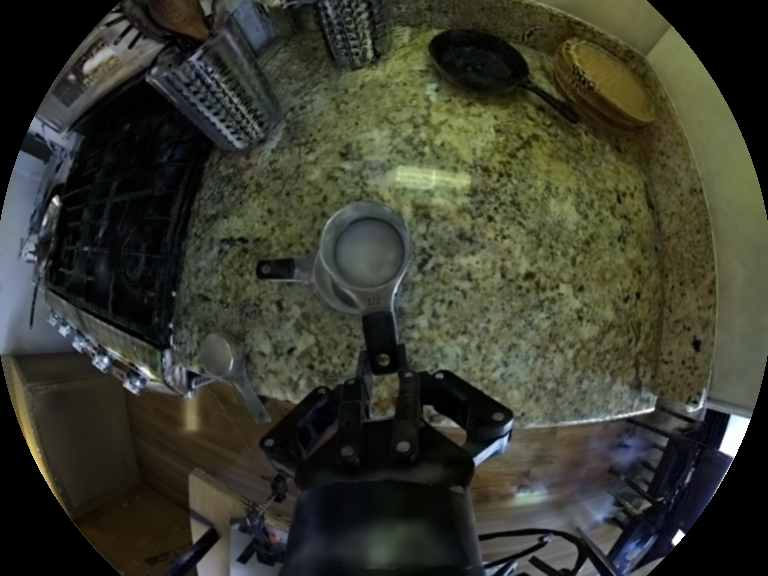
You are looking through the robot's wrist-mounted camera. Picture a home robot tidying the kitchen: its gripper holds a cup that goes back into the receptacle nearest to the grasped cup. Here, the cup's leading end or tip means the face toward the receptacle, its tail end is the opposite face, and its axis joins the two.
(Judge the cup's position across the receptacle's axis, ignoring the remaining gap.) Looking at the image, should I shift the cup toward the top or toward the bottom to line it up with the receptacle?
Shift it toward the bottom of the image.

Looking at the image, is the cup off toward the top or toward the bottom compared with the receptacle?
It's off toward the top of the image.

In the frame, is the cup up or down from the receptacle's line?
It's up from the line in the frame.

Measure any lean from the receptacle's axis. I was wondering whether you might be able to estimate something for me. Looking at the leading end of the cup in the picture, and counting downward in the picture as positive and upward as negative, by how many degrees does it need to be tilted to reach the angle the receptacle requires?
+3°

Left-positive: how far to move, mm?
11.6 mm

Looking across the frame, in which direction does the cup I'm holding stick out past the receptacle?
To the right.

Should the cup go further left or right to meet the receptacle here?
left
